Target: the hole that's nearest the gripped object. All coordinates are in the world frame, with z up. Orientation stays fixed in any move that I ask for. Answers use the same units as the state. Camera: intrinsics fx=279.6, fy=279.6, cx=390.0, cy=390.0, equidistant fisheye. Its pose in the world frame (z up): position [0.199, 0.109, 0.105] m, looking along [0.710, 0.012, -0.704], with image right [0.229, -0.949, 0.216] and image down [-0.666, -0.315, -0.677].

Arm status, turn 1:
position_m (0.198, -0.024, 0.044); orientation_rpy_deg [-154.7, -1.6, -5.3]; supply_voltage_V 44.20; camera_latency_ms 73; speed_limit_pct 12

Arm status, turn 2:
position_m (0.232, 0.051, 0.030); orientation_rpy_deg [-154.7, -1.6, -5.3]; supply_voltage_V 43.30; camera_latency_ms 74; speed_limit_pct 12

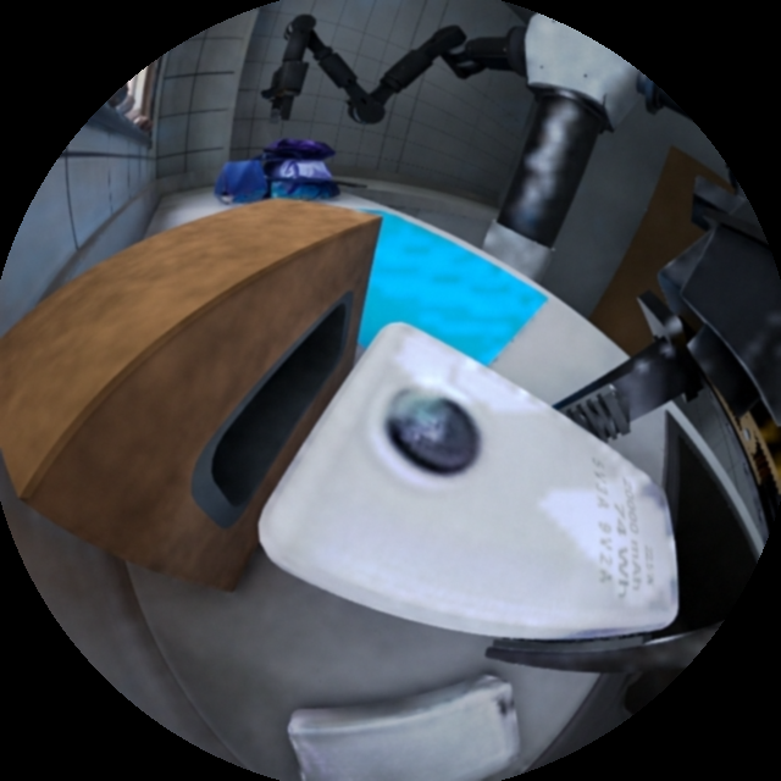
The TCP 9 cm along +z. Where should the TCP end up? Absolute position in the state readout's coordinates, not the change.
(0.232, 0.051, 0.120)
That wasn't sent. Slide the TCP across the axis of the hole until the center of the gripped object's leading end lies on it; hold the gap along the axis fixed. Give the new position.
(0.241, 0.051, 0.024)
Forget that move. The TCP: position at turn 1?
(0.198, -0.024, 0.044)
